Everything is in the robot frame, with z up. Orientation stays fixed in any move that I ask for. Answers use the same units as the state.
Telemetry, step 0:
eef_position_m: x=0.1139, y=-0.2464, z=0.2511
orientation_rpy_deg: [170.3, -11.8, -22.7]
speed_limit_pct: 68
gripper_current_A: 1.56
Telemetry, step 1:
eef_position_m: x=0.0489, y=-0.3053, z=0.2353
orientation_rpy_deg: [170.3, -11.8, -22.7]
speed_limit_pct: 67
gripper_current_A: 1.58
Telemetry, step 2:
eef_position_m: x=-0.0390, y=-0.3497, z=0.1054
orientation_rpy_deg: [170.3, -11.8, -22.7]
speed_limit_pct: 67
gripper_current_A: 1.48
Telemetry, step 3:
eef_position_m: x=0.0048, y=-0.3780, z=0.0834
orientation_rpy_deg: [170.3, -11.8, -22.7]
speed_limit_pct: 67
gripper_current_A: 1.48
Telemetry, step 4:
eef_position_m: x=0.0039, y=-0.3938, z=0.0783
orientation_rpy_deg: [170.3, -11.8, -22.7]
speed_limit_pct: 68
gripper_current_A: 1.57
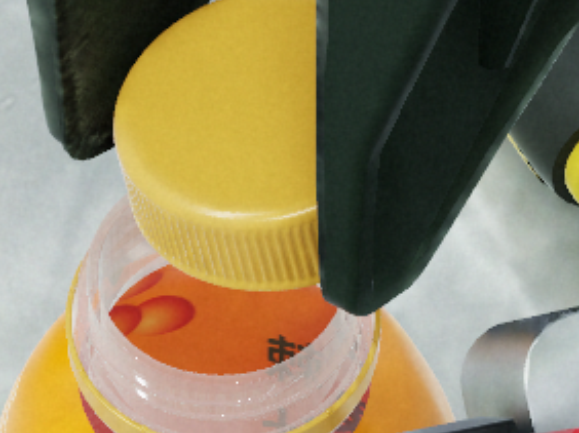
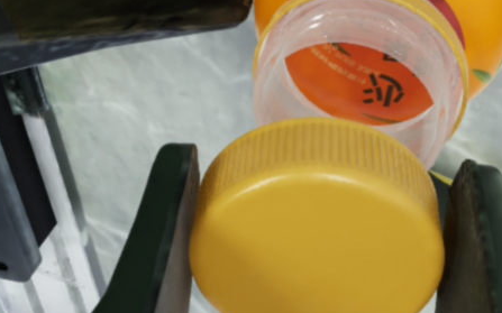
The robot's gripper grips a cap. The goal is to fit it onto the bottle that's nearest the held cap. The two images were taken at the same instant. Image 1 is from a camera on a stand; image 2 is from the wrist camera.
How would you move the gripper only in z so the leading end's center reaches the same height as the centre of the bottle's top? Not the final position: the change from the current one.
x=0.0000, y=0.0000, z=-0.0128
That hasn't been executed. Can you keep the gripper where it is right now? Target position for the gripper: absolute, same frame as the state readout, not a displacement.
x=0.0039, y=-0.3938, z=0.0783
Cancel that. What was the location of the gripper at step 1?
x=0.0489, y=-0.3053, z=0.2353
